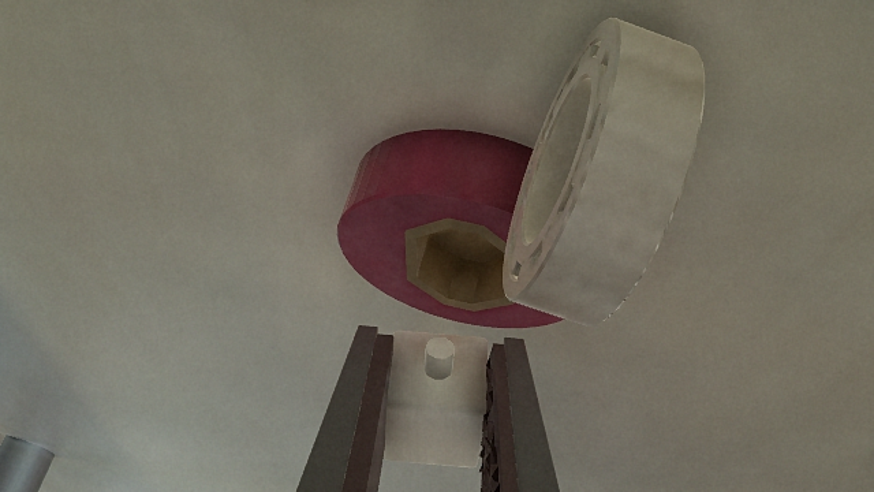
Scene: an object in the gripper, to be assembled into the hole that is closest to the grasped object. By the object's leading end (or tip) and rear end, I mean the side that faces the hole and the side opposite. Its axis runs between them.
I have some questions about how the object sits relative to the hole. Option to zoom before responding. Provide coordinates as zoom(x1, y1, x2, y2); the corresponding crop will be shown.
zoom(270, 140, 570, 440)
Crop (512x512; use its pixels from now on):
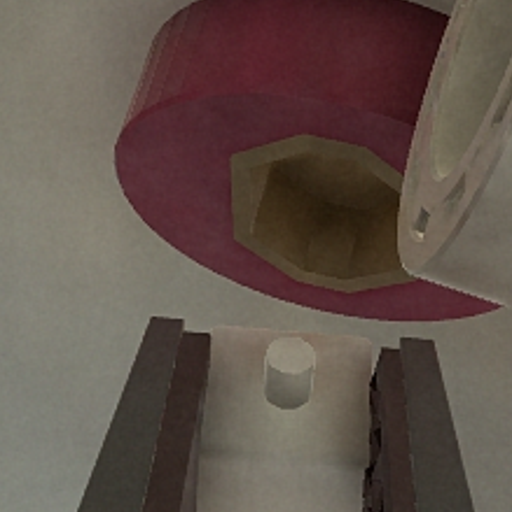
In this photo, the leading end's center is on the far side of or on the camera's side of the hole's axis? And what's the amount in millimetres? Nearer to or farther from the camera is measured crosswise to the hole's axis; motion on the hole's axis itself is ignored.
0 mm
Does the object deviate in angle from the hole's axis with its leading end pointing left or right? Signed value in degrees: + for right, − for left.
-8
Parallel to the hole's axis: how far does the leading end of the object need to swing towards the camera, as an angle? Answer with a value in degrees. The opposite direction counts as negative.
19
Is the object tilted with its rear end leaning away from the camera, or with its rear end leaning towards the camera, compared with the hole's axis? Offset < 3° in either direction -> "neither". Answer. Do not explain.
Towards
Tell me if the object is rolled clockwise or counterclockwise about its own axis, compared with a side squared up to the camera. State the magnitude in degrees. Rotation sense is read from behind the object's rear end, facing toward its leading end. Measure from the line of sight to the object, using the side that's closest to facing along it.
1° clockwise
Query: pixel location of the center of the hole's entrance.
(328, 220)
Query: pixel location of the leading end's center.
(287, 378)
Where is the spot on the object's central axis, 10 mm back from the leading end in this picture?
(281, 452)
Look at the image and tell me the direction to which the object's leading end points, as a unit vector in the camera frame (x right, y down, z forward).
[0.06, -0.67, 0.74]
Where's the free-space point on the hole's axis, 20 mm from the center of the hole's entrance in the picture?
(287, 376)
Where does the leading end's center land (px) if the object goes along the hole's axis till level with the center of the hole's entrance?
(328, 220)
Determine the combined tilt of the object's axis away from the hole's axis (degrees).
21
